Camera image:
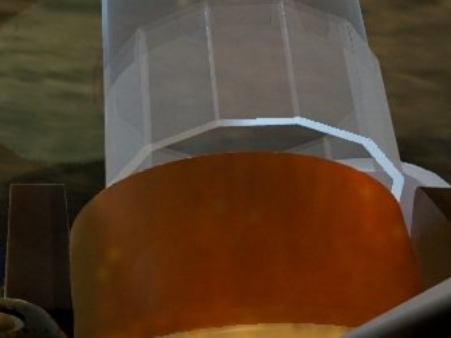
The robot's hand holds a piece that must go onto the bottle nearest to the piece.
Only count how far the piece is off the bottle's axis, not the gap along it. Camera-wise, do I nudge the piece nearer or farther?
nearer

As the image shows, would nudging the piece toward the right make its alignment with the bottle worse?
No

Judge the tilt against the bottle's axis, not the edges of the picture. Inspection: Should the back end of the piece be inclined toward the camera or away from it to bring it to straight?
The back end should be inclined 4° toward the camera.
